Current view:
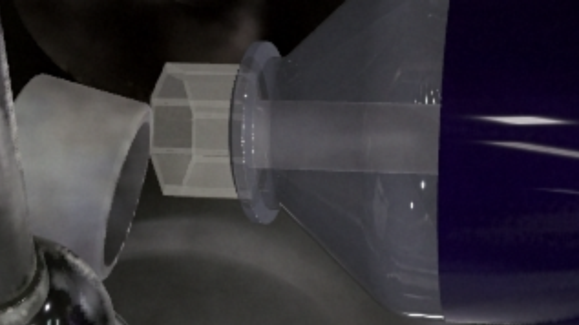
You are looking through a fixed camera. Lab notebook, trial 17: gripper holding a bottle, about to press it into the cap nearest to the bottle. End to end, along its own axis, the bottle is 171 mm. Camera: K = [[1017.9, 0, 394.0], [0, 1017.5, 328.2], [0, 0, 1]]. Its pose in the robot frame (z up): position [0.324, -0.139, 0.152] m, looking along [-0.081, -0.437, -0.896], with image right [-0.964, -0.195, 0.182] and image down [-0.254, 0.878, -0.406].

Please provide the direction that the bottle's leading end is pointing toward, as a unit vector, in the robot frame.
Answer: [0.96, 0.08, -0.28]
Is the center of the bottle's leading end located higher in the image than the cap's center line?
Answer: yes
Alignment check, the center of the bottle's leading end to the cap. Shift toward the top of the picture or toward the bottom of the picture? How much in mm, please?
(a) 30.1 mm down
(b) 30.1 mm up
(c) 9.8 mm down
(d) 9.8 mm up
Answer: c
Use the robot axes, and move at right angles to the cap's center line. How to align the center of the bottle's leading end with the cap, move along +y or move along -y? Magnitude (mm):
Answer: +y, 10.4 mm
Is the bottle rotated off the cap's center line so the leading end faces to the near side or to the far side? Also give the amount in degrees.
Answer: far side, 14.0°
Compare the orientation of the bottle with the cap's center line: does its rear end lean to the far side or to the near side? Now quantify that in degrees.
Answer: near side, 14.0°
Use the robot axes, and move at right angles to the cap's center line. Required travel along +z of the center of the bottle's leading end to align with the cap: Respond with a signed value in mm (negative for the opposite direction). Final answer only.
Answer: -1.8
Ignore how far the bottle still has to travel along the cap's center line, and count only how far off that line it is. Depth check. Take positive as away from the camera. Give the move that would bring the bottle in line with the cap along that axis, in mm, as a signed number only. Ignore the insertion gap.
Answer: -3.8
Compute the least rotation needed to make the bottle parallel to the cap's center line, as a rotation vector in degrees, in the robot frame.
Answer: [0, -19, -5]
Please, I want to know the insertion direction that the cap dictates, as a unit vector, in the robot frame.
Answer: [1.00, 0.00, 0.05]
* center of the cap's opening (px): [127, 194]
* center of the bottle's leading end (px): [174, 131]
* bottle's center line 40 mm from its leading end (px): [468, 141]
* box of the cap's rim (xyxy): [103, 121, 150, 266]
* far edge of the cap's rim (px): [139, 195]
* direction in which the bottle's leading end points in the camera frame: [-0.99, -0.06, 0.14]
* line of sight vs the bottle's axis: 69.7°
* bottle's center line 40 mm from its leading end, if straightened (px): [453, 216]
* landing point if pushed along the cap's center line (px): [151, 124]
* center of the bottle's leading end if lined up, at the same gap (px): [151, 201]
